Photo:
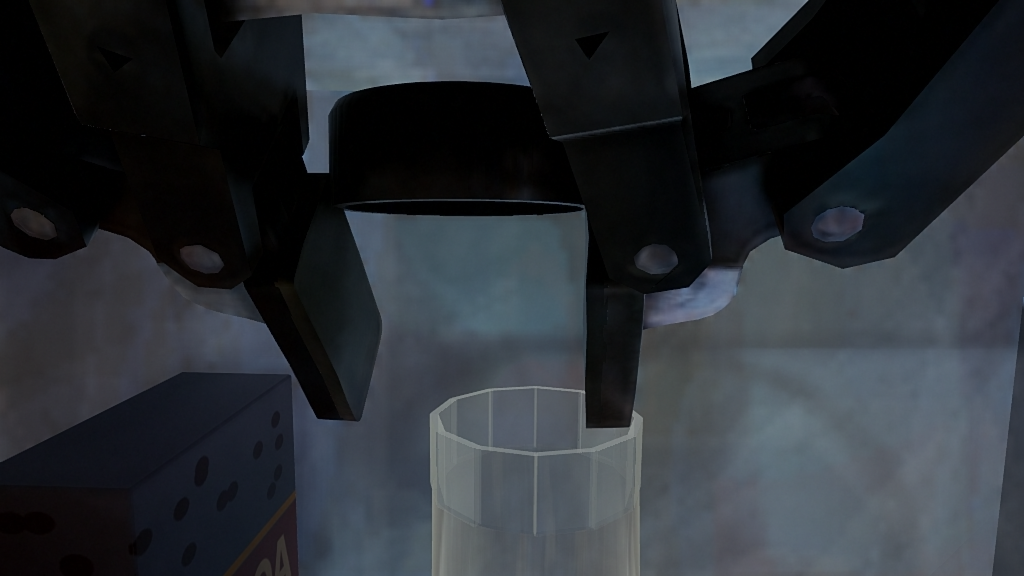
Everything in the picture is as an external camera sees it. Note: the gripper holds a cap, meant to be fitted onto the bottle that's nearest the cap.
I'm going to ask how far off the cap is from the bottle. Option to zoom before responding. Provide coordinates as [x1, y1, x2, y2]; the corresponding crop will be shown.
[200, 10, 750, 560]
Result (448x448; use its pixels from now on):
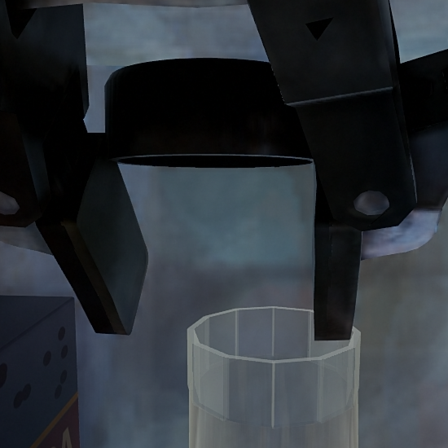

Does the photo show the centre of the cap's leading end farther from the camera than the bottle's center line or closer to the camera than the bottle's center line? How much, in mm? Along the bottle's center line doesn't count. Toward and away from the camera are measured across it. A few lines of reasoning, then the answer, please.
Bottom at x=216, y=163, bottle at x=273, y=330
Gap along the axis ≈ 34.0 mm
Pushed straight on, it lands at x=216, y=335
Its miss has a component of 5.5 px closer to the camera
Scale that way ≈ 1.59 px/mm
Offset = 5.5 / 1.59 = 3.5 mm
=> 3.5 mm closer

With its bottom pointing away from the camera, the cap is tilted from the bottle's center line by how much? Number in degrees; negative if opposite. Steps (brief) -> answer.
Bottom at x=216, y=163
10 mm back along its center line: x=216, y=110
If it were straight, that would be at x=216, y=109
The difference has a component of 0.4 px farther from the camera
At about 0.46 px/mm, that's 0.4 / 0.46 = 0.9 mm
Its tail end leans asin(0.9 / 10) = 5° that way, so its bottom points closer to the camera
=> -5
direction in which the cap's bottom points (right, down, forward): [-0.01, 1.00, 0.04]
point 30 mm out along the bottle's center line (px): x=275, y=183
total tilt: 5°
